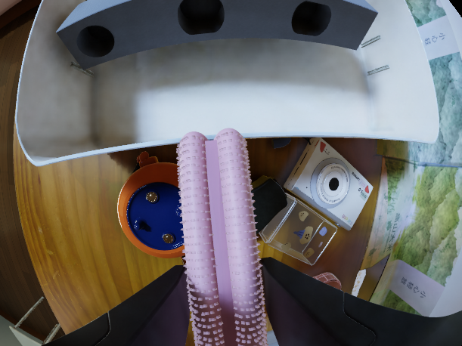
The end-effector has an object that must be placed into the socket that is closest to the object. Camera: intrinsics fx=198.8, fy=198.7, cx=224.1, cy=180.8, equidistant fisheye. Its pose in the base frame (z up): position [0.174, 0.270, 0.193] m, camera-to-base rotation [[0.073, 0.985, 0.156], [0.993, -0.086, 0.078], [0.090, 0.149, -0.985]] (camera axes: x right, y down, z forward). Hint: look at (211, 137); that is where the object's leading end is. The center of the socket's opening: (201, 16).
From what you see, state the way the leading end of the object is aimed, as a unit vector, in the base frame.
[-0.92, 0.00, -0.39]
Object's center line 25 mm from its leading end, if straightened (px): (217, 201)
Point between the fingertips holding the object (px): (218, 275)
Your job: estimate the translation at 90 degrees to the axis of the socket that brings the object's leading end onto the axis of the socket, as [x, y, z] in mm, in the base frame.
[-1.5, -0.5, 3.3]
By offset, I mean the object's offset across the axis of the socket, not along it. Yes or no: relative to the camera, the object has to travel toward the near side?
Yes
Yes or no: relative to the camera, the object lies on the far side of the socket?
Yes
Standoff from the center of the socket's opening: 89.7 mm
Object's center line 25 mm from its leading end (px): (216, 202)
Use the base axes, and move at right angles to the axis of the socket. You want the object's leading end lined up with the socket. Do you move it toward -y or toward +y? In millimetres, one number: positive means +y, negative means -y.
-0.5
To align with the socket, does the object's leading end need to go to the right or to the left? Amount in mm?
0.4 mm left
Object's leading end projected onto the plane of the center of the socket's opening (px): (202, 20)
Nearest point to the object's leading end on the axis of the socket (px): (209, 132)
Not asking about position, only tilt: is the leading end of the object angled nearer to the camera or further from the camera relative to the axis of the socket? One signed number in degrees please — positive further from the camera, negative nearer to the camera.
-1
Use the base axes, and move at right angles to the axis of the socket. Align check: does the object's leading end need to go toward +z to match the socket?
Yes
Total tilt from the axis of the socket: 1 degree
